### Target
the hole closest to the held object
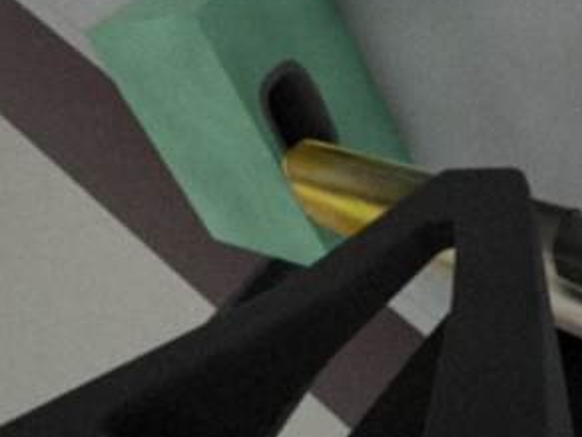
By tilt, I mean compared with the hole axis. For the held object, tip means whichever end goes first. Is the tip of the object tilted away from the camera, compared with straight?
Yes
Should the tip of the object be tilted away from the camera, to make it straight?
No
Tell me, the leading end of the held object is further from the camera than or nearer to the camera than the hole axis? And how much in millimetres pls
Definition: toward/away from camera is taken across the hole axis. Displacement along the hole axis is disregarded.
2 mm nearer
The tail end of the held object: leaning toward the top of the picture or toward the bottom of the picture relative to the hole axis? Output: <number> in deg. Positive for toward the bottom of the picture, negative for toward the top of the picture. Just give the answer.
6
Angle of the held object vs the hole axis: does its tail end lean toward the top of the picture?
No
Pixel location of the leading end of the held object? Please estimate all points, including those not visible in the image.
(308, 180)
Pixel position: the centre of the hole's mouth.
(301, 121)
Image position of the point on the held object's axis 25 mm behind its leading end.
(378, 204)
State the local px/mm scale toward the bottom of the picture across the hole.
4.1
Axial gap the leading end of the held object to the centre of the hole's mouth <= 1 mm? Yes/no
No
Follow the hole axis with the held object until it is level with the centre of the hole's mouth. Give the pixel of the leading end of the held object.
(288, 177)
